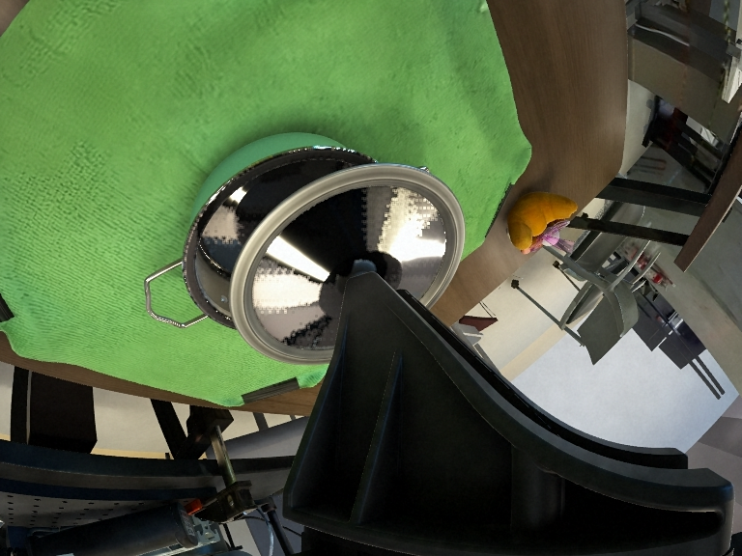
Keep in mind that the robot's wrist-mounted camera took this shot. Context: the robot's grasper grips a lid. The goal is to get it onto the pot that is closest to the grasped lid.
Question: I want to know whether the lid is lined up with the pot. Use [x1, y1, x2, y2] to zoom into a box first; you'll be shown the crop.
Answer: [50, 80, 510, 540]
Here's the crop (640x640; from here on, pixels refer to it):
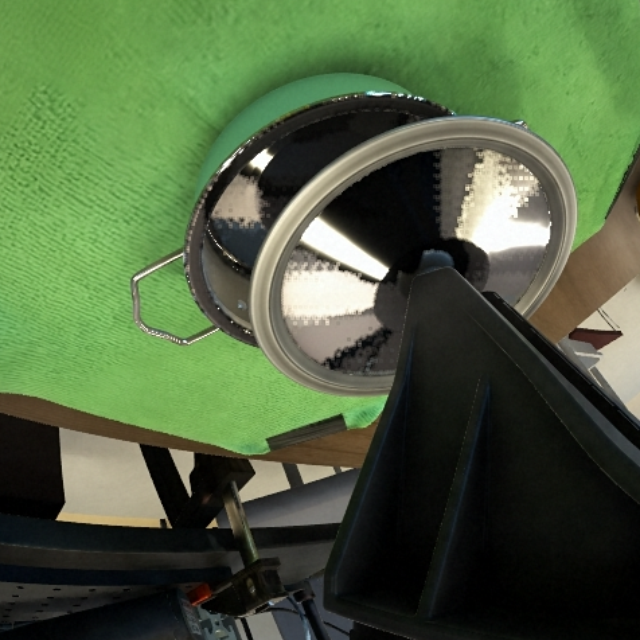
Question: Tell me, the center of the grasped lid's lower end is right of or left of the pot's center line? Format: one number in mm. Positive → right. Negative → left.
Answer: 14.3
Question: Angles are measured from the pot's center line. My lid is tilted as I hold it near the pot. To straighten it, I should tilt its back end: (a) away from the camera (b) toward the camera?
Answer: a
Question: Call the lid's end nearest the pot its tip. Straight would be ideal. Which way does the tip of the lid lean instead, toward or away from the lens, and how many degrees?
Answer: Away from the lens, 5.2°
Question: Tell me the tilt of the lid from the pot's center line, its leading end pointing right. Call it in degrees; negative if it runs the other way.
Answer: 0.4
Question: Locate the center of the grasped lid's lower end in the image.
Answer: (426, 278)
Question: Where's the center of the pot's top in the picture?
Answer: (352, 247)
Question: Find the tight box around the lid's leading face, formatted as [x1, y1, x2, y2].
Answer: [271, 136, 556, 379]
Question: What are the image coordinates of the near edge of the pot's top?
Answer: (274, 121)
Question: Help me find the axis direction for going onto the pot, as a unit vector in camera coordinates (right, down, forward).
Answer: [-0.45, -0.68, 0.57]
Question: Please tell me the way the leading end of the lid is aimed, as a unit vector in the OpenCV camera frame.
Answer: [-0.43, -0.64, 0.64]
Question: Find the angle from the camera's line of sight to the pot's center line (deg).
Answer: 46.8
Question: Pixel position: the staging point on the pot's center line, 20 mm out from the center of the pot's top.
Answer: (376, 294)
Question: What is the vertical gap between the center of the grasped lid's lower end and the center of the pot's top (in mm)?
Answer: 21.8
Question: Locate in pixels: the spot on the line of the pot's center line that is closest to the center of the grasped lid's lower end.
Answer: (378, 299)
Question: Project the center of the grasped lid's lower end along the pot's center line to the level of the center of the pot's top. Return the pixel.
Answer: (396, 229)
